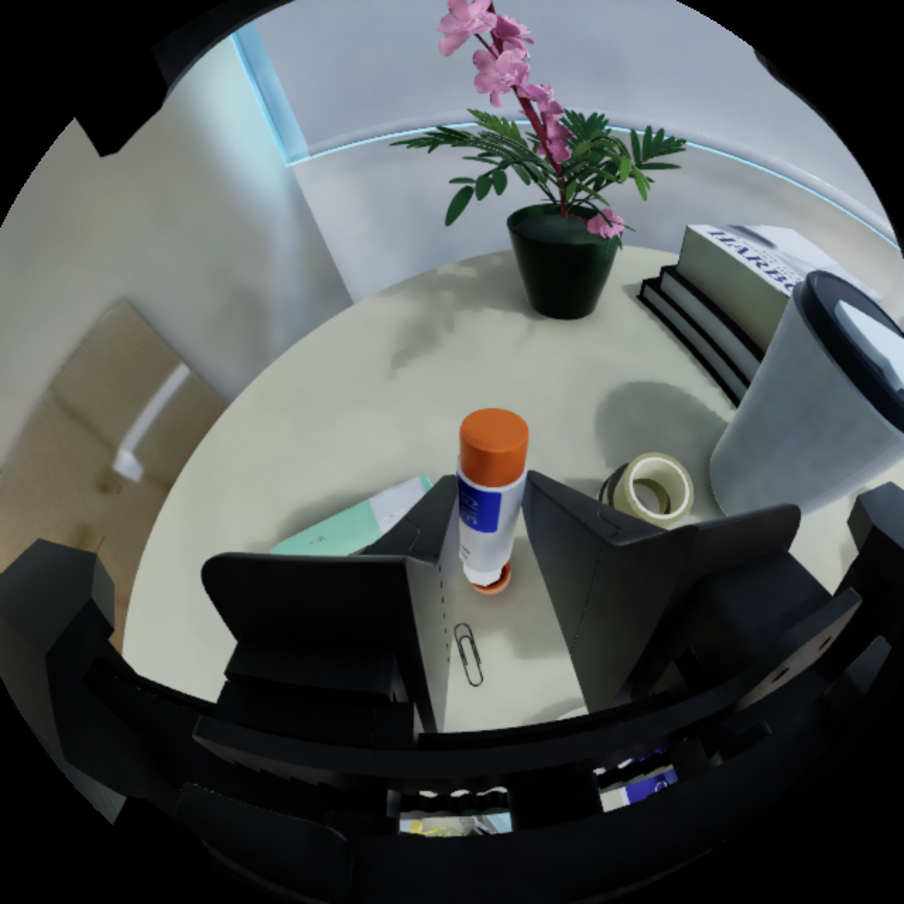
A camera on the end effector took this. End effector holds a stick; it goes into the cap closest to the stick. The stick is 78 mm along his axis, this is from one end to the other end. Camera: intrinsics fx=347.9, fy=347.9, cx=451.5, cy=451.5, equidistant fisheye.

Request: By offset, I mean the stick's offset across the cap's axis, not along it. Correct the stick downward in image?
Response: No
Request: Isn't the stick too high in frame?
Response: No
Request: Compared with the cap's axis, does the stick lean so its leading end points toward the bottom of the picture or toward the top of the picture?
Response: Down
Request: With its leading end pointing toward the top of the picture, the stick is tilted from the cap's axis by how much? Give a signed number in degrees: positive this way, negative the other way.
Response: -15.4
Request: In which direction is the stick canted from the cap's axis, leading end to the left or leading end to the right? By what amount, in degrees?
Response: Left, 7.6°
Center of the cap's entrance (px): (487, 568)
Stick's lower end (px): (482, 568)
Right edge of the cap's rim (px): (506, 567)
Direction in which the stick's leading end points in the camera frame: [0.03, 0.72, 0.69]
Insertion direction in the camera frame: [0.17, 0.50, 0.85]
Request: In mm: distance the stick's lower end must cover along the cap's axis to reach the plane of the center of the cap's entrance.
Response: Can't tell exactly from nearly end-on: about 16 to 34 mm. A side view would help.
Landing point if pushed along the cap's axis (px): (486, 576)
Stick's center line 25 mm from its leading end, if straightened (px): (477, 555)
